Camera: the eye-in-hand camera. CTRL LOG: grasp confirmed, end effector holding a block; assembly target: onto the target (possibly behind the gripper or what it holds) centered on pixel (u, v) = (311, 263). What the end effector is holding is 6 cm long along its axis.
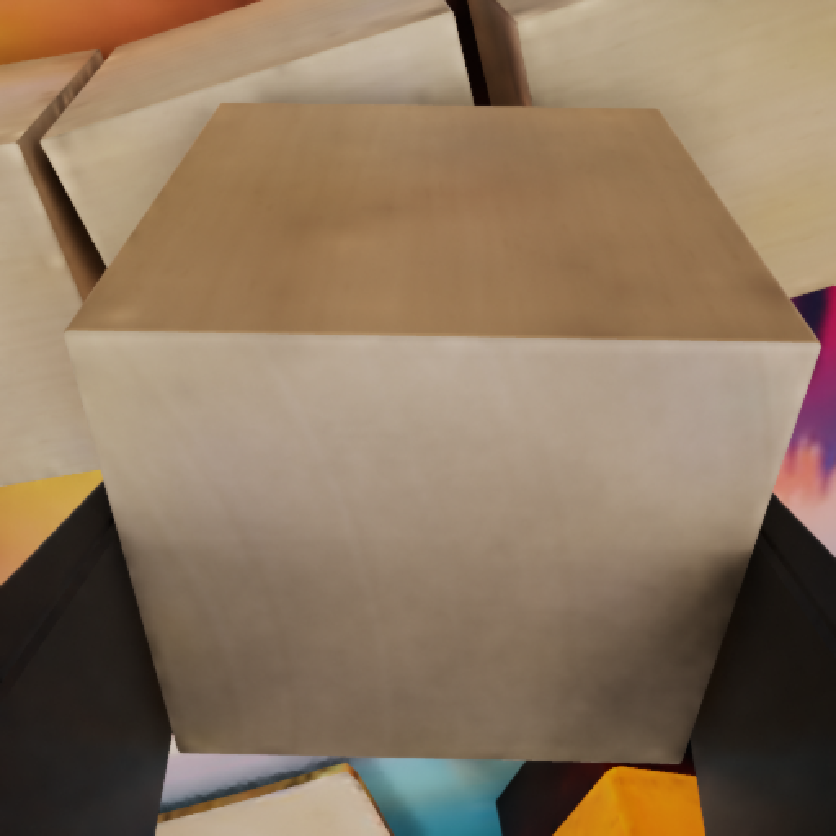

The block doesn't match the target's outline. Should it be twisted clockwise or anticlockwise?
anticlockwise

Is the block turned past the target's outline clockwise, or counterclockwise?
clockwise

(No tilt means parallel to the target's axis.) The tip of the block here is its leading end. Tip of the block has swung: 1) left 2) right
2

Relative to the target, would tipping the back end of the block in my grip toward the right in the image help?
Yes

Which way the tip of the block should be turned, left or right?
It should be turned to the left.

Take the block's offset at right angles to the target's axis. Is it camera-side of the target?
No.

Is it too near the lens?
No

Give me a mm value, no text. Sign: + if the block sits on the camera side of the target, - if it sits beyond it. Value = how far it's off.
-4

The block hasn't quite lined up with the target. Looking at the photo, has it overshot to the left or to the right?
It has overshot to the right.
